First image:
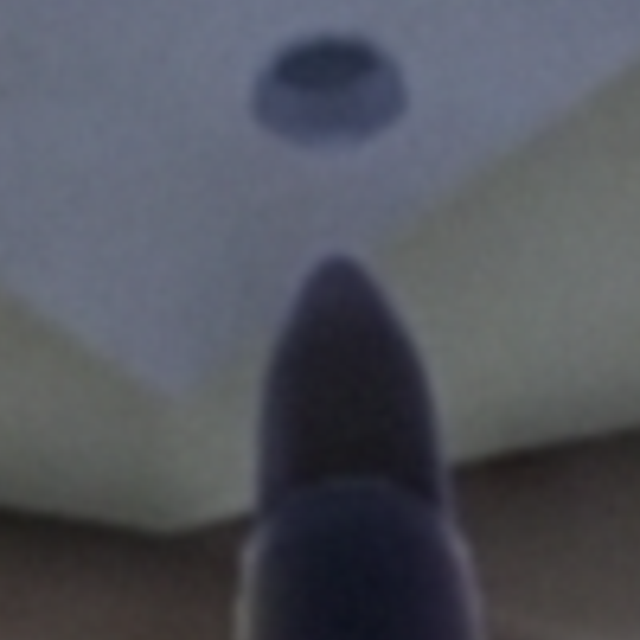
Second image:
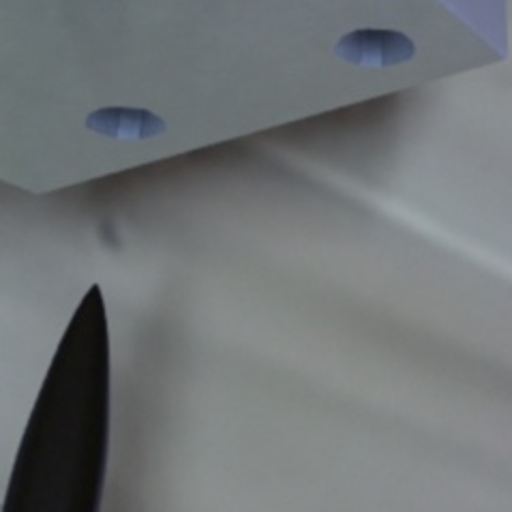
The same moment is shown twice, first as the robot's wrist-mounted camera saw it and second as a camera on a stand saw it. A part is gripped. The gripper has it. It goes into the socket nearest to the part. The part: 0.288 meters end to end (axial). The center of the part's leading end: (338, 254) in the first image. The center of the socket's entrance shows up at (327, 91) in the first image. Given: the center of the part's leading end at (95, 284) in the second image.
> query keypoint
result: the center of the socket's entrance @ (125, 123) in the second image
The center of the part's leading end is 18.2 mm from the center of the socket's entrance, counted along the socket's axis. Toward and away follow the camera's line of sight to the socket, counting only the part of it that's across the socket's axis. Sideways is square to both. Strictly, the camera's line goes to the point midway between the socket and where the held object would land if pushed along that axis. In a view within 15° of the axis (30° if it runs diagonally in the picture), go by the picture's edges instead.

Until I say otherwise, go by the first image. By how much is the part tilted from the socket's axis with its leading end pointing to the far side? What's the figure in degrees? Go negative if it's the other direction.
1
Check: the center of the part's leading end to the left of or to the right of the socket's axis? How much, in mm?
1.0 mm left
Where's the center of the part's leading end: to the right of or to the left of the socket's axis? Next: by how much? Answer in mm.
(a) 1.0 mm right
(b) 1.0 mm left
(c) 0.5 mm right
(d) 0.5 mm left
b
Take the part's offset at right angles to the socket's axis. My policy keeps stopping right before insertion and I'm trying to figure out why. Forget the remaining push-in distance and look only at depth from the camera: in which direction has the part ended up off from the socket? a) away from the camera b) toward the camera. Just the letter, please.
a
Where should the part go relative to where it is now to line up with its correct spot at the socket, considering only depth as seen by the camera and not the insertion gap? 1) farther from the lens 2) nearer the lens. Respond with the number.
2
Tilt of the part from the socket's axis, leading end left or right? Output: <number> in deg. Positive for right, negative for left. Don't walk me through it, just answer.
2
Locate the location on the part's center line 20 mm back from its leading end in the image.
(347, 412)
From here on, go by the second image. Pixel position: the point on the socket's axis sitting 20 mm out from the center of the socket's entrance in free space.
(100, 293)
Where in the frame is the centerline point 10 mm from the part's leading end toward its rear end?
(77, 377)
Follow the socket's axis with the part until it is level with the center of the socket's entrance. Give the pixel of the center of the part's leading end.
(118, 133)
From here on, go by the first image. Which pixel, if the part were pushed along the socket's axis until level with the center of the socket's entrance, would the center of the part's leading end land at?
(316, 132)
